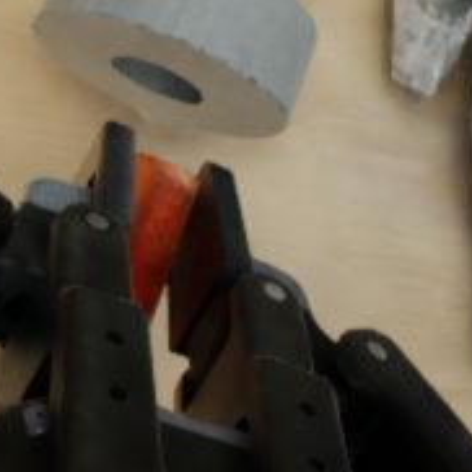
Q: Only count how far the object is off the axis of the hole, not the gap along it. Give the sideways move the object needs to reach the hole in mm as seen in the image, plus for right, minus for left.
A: -8.0 mm
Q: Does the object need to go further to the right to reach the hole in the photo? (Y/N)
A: N
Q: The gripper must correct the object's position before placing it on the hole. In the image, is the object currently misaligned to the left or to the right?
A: To the right
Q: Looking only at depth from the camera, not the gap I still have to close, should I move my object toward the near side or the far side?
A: Toward the far side.
